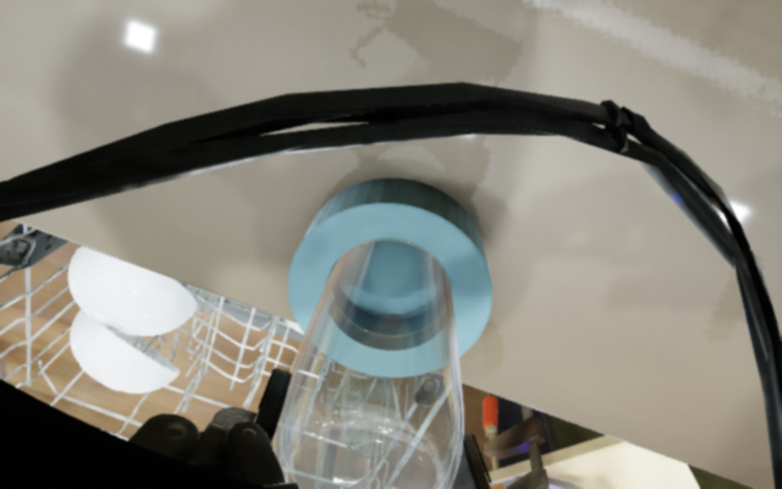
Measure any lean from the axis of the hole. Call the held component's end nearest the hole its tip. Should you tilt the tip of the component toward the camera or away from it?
away

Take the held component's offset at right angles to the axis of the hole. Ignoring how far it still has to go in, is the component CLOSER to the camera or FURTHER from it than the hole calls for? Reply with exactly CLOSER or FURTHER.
CLOSER

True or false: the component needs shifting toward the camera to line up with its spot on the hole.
False
